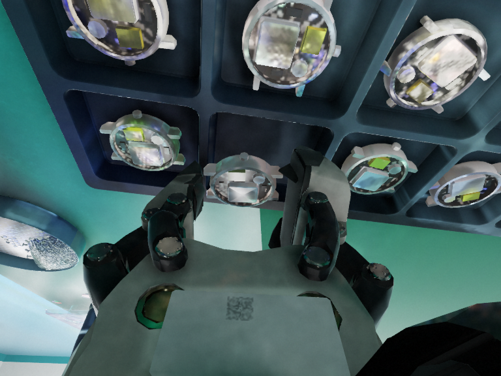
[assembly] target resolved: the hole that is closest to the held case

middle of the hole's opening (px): x=262, y=165
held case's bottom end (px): x=243, y=175
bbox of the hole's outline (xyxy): [206, 110, 337, 203]
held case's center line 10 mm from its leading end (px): x=242, y=189
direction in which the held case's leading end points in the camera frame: [0.01, -0.78, 0.63]
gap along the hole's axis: 0.0026 m
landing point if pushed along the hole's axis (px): x=243, y=172

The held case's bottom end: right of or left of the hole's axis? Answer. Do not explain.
left

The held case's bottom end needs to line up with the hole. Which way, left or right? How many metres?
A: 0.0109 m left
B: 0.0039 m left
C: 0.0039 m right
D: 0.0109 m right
D

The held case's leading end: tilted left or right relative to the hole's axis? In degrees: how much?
1° left

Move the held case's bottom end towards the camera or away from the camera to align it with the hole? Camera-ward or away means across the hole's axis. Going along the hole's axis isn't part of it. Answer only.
towards
